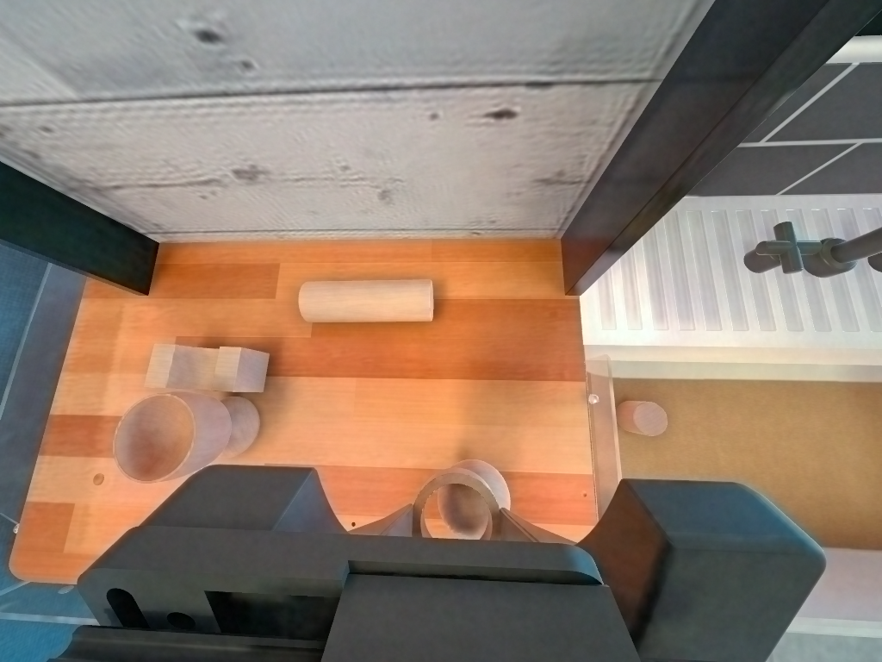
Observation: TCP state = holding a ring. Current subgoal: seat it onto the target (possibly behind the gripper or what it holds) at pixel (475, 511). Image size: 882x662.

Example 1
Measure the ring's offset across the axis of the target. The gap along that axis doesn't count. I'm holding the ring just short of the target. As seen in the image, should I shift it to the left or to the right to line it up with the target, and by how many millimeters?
To the right, 9.7 mm
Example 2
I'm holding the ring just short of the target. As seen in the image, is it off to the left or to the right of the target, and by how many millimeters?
To the left, 9.7 mm
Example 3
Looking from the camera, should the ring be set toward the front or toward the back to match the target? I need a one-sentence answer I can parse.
It should be set toward the back.
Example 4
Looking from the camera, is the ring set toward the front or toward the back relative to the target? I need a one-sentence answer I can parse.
It is set toward the front.
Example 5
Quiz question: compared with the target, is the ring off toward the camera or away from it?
Toward it
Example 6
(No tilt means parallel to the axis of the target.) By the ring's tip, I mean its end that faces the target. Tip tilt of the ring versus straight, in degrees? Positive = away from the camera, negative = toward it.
+4°
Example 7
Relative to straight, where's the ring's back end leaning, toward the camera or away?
It's leaning toward the camera.
